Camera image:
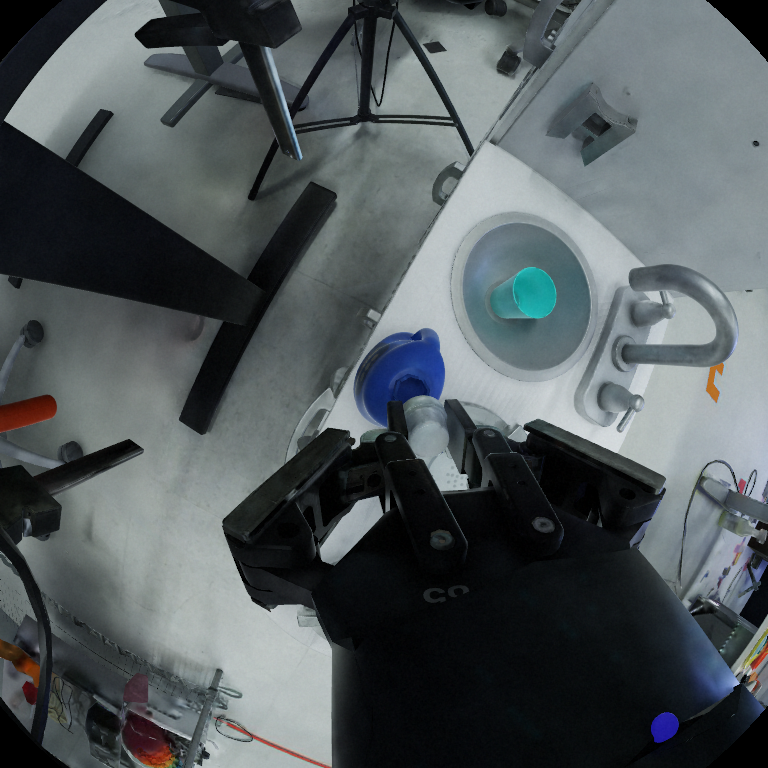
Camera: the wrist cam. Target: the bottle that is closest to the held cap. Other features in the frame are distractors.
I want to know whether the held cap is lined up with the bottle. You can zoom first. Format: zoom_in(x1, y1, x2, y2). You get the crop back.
zoom_in(340, 360, 480, 500)
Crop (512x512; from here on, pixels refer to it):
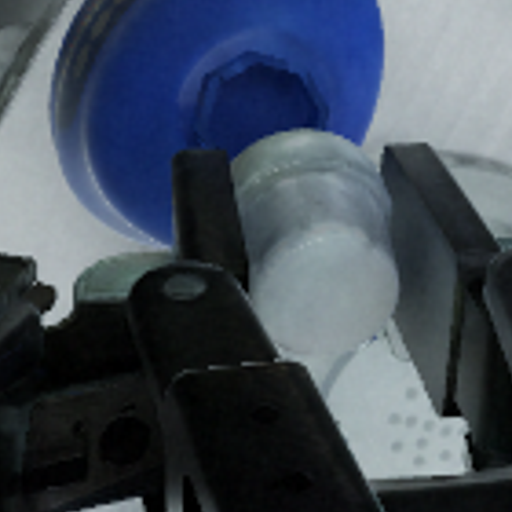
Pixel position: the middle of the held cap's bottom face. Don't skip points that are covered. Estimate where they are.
(297, 206)
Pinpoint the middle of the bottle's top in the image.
(263, 120)
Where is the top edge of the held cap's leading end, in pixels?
(304, 126)
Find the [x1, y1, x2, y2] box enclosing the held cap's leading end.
[210, 127, 383, 280]
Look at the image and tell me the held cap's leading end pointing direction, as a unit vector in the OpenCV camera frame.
[-0.06, -0.40, 0.91]
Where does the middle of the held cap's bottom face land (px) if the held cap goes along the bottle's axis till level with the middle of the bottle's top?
(287, 197)
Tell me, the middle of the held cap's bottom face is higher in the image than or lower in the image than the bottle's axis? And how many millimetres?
11 mm lower
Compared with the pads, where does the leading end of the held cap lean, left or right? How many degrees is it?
1 degree left
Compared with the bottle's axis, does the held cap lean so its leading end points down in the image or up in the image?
Up
